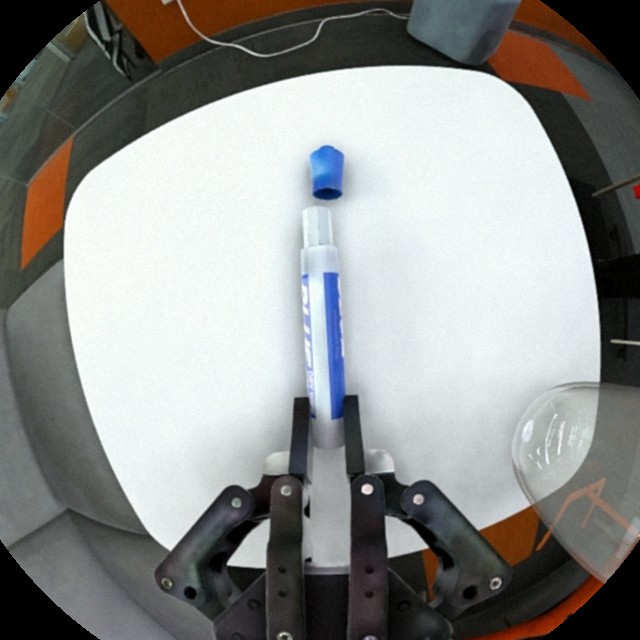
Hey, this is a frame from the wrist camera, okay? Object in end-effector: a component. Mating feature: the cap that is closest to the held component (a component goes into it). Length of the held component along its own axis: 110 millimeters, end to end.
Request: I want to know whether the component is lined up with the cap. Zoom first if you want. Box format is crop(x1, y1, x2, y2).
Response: crop(250, 100, 410, 260)
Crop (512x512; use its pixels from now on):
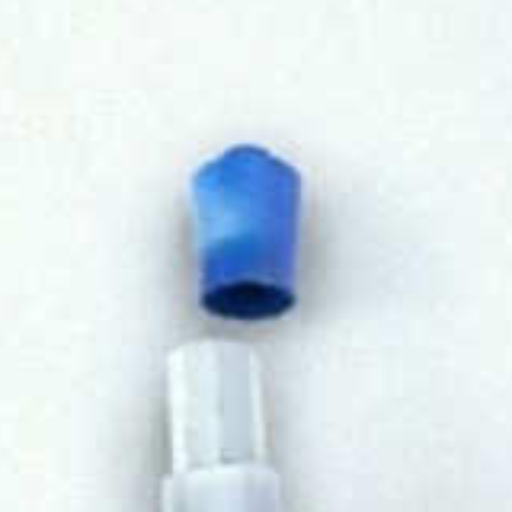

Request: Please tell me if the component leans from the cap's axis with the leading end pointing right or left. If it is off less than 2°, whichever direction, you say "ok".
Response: Left

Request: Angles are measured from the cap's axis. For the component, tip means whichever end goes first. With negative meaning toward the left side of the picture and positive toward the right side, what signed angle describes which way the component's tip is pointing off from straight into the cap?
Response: -3°

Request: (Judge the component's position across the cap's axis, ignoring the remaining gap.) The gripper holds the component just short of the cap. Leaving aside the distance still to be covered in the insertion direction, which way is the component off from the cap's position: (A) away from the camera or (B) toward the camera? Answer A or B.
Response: B

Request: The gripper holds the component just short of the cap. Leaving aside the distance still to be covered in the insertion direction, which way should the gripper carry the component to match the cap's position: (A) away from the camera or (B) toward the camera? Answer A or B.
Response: A
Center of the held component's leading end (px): [213, 355]
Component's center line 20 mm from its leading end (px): [220, 486]
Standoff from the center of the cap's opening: 13.4 mm
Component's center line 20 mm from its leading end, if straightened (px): [212, 486]
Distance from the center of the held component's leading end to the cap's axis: 10.6 mm
